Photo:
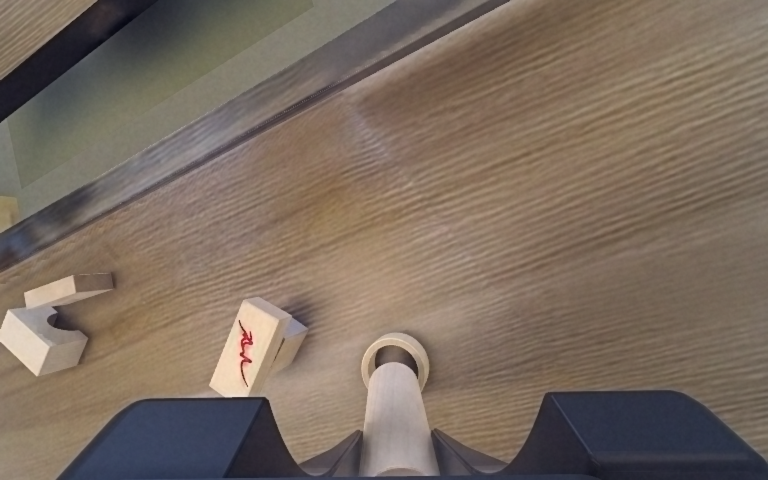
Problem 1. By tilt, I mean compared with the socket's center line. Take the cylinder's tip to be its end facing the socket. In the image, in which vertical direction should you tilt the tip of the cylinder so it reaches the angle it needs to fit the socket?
Down
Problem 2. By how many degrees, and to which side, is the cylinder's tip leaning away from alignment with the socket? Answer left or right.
15 degrees, left
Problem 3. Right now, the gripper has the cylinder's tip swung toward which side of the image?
Left
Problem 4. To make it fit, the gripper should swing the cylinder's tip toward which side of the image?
Right
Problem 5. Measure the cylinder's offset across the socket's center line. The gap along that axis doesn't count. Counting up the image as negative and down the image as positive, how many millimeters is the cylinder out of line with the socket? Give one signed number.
+5.6 mm
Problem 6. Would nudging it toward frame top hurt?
No
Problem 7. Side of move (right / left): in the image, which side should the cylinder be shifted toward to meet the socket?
Left
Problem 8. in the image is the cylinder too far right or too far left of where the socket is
too far right
